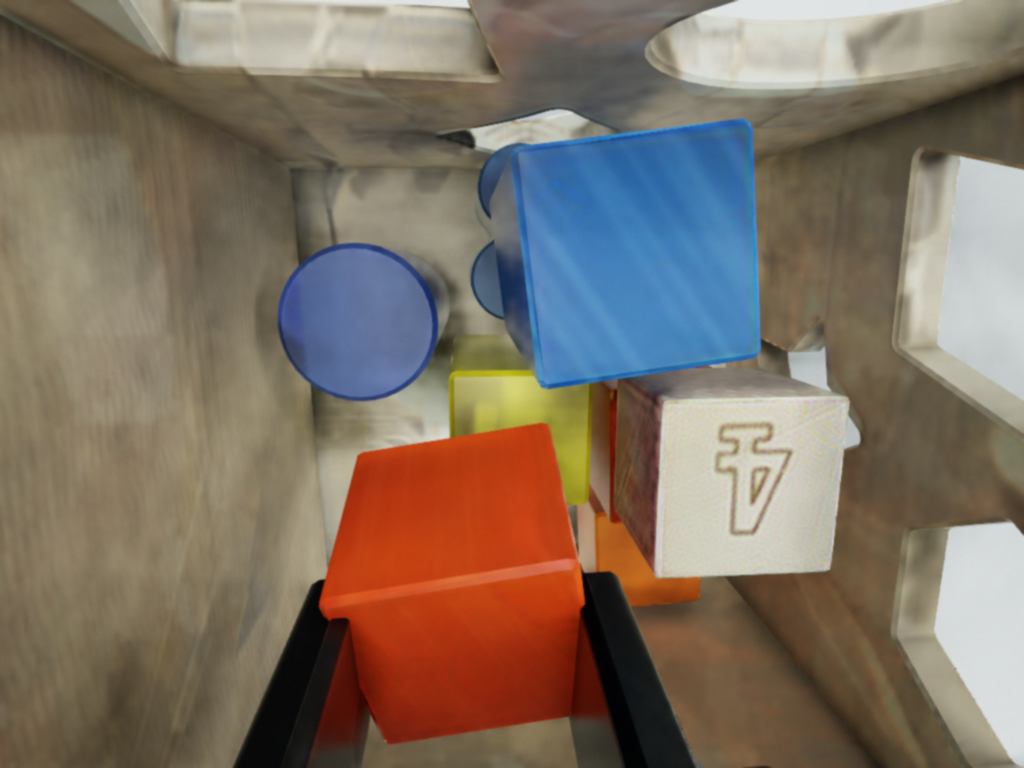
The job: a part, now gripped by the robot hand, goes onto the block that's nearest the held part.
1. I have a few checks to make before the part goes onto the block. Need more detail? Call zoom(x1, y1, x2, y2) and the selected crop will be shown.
zoom(220, 240, 690, 710)
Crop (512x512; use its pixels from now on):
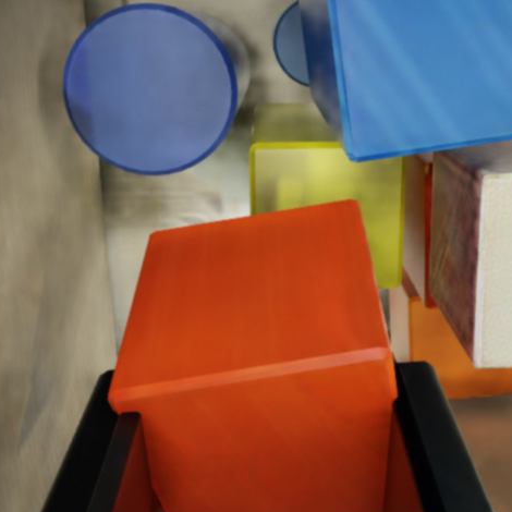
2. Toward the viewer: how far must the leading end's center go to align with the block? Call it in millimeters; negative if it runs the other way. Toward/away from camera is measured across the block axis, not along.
1.8
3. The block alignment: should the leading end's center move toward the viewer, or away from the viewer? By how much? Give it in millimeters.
toward, 1.8 mm
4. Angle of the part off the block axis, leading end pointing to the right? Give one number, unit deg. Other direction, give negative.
3
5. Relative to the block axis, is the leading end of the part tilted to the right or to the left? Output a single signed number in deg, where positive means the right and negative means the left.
3
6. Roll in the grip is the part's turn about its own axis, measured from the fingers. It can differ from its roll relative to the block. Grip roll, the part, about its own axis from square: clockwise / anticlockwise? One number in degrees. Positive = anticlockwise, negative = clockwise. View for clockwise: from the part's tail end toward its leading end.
10
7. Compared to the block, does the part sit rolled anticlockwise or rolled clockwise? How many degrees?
anticlockwise, 11 deg
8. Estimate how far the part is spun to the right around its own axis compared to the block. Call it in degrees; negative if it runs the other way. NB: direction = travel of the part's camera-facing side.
-11
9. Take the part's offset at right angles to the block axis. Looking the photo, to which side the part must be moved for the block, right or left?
Right
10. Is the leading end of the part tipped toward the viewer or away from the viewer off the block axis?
toward
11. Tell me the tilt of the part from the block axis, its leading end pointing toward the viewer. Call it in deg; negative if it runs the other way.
18
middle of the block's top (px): (328, 219)
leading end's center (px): (272, 291)
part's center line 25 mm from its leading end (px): (273, 444)
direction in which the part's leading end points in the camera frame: [-0.07, -0.50, 0.86]
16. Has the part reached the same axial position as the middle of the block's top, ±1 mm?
no
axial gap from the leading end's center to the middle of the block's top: 22.6 mm
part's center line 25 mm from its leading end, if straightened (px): (274, 387)
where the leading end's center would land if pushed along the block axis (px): (270, 239)
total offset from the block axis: 10.9 mm
